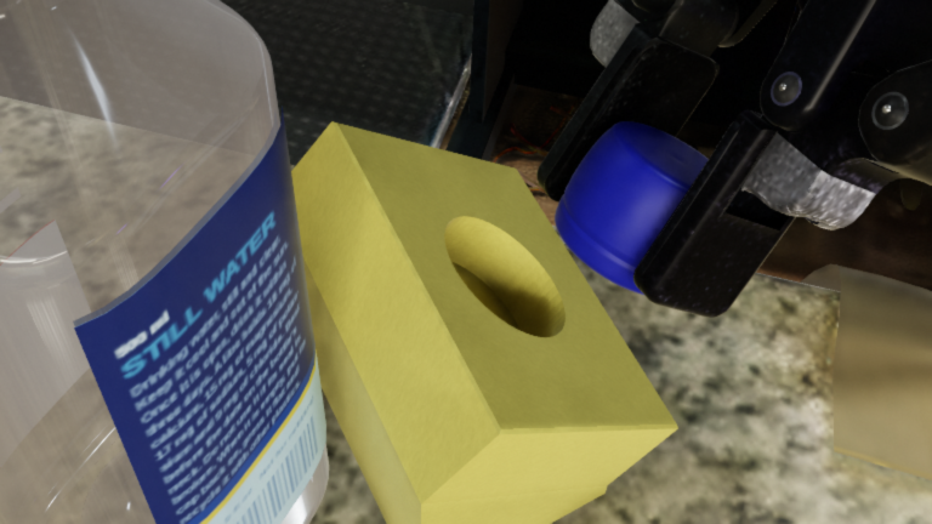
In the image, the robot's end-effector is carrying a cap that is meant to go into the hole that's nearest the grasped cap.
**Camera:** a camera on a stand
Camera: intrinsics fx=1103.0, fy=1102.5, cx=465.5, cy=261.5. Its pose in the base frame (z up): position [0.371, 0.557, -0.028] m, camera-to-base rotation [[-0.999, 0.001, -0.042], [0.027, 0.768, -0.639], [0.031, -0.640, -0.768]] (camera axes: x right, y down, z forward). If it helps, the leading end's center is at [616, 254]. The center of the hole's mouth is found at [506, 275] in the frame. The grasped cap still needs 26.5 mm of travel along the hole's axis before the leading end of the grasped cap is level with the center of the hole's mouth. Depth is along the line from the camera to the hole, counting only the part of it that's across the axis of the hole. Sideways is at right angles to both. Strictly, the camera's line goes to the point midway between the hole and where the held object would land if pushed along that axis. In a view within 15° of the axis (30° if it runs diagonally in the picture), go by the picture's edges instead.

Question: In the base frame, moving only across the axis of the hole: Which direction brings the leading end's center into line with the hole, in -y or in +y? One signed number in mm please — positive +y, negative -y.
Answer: -16
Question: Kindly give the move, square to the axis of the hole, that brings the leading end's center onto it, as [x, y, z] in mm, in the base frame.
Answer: [4.4, -16.4, -0.4]
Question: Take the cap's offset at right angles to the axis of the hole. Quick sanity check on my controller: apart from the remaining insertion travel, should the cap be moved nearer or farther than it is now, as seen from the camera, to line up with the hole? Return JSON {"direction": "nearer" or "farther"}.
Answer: {"direction": "farther"}
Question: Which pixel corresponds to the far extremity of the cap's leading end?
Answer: [633, 235]
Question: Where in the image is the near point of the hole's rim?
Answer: [478, 299]
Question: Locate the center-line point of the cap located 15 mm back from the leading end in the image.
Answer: [655, 193]
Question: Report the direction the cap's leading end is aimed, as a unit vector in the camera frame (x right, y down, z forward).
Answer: [-0.45, 0.78, 0.44]
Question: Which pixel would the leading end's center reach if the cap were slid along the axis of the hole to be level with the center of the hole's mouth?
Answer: [531, 334]
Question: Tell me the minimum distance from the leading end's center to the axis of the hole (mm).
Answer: 17
